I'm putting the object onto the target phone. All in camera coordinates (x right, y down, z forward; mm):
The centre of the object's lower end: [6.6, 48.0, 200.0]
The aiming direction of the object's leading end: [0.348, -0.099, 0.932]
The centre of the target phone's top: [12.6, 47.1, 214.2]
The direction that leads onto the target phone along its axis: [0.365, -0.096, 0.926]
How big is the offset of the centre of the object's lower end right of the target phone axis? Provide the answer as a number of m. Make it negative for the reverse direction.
-0.0004
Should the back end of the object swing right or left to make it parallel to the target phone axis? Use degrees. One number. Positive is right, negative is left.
-1
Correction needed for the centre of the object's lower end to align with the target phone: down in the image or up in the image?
down
